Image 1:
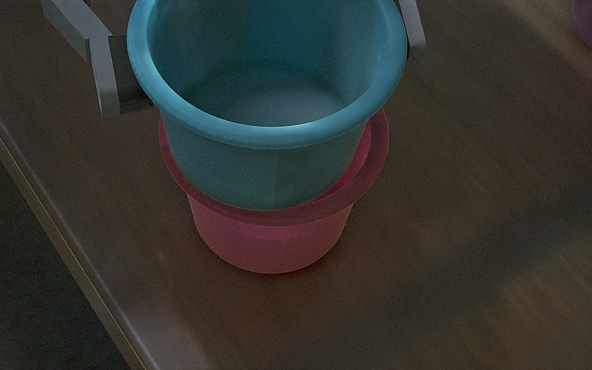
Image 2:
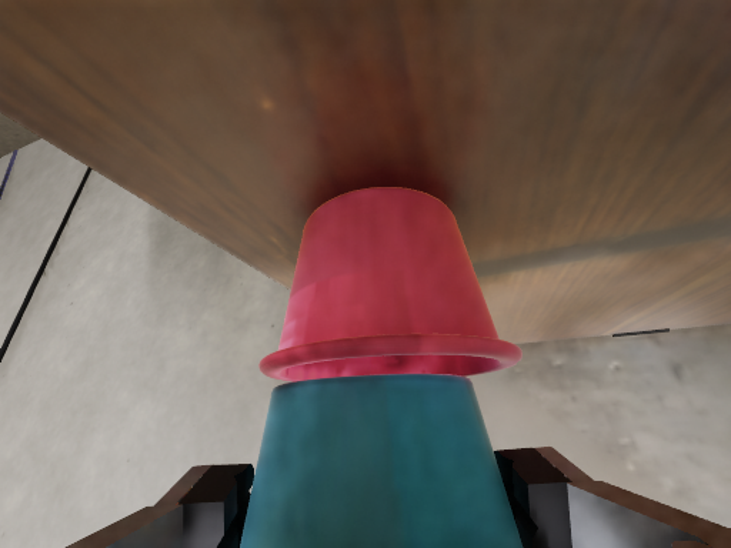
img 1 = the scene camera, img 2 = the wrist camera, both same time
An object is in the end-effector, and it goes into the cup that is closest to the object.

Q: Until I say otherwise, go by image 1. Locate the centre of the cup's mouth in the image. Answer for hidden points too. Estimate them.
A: (274, 125)
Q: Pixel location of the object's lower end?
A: (262, 134)
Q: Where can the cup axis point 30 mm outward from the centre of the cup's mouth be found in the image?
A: (278, 60)
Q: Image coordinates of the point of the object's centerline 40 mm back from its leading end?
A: (267, 45)
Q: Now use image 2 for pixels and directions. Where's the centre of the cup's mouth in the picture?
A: (388, 373)
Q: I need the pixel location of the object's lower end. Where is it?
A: (371, 384)
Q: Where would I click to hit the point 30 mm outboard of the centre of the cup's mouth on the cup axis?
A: (396, 501)
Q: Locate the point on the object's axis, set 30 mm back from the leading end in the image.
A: (377, 509)
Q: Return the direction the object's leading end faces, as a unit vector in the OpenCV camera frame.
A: [-0.04, -0.91, 0.41]
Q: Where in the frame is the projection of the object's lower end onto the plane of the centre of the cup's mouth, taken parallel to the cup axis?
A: (371, 375)
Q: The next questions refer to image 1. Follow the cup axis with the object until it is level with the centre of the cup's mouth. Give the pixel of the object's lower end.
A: (262, 139)
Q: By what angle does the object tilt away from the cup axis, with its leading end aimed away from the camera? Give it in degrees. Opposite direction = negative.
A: 0
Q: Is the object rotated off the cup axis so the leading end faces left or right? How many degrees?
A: 0 degrees
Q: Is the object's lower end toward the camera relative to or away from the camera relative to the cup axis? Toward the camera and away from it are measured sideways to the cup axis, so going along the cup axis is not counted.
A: toward
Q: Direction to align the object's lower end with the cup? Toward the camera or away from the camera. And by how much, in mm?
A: away, 5.4 mm
